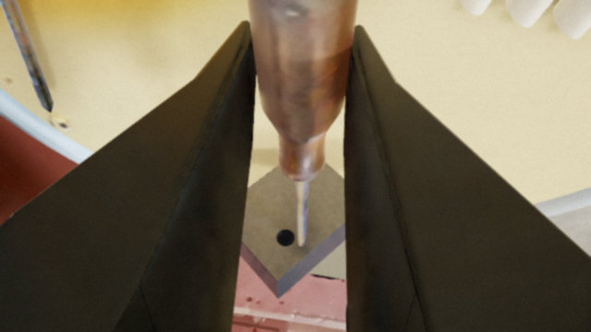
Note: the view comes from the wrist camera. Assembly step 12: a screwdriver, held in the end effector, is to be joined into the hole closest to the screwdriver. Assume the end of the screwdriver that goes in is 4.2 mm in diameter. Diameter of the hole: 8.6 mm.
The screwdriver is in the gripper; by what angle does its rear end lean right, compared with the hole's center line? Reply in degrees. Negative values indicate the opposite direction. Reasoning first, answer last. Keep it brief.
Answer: Leading end at (301, 242)
50 mm back along its center line: (301, 196)
If it were straight, that would be at (303, 187)
The difference has a component of 2.0 px left
At about 2.73 px/mm, that's 2.0 / 2.73 = 0.7 mm
Its rear end leans asin(0.7 / 50) = 1° that way, so its leading end points right
=> -1

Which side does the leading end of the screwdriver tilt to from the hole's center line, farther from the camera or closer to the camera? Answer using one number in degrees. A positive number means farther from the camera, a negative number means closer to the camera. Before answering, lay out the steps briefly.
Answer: If it were straight, the screwdriver would be seen about 24° from end-on
It's seen about 19° from end-on
Its rear end leans 24 - 19 = 5° closer to the camera, so its leading end points farther from the camera
=> +5

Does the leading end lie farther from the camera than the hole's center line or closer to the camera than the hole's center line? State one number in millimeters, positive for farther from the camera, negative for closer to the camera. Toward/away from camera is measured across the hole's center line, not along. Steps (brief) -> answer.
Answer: Leading end at (301, 242), hole at (285, 237)
Gap along the axis ≈ 1.5 mm
Pushed straight in, it lands at (301, 243)
Its miss has a component of 5.5 px closer to the camera
Scale that way ≈ 1.98 px/mm
Offset = 5.5 / 1.98 = 2.8 mm
=> -2.8

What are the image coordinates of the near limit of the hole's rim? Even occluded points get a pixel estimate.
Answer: (285, 246)

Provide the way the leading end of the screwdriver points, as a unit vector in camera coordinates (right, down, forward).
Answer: [0.01, 0.48, 0.88]

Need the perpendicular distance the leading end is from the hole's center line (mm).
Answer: 7.9
